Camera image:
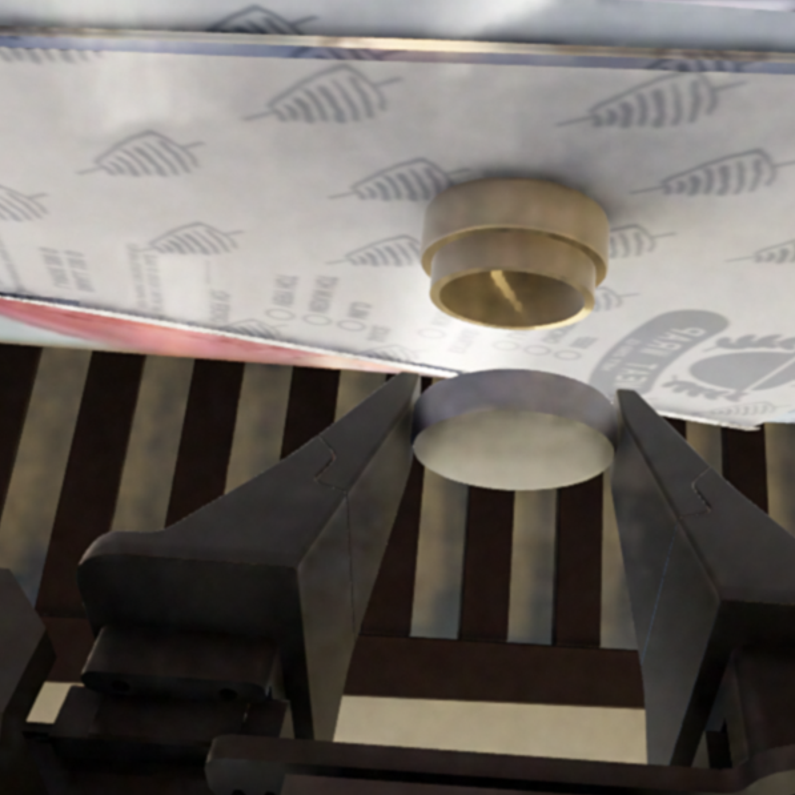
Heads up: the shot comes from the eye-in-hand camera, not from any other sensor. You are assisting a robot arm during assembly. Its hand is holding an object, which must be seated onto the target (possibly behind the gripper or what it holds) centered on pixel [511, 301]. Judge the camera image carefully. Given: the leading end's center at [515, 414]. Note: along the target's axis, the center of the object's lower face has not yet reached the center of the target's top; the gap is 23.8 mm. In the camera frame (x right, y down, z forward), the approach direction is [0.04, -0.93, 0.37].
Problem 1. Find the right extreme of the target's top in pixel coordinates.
[595, 305]
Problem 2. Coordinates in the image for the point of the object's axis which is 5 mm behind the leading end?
[514, 438]
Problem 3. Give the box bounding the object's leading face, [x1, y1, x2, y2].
[414, 367, 617, 454]
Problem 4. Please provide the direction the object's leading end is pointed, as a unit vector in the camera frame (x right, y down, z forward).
[0.03, -0.86, 0.51]
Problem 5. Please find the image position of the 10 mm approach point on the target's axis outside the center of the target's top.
[509, 347]
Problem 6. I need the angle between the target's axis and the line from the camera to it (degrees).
68
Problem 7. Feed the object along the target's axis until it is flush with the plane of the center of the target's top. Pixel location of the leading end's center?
[521, 301]
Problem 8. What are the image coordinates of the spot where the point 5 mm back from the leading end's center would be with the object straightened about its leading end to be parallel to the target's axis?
[514, 439]
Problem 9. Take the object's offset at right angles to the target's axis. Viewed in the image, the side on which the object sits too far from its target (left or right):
Right
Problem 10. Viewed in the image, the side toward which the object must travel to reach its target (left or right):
Left
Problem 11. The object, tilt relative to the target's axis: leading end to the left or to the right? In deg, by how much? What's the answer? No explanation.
1° left
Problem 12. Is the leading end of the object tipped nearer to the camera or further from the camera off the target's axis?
further
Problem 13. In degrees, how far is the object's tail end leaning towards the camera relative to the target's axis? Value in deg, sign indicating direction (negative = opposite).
+9
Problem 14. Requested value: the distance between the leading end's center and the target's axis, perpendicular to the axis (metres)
0.0019
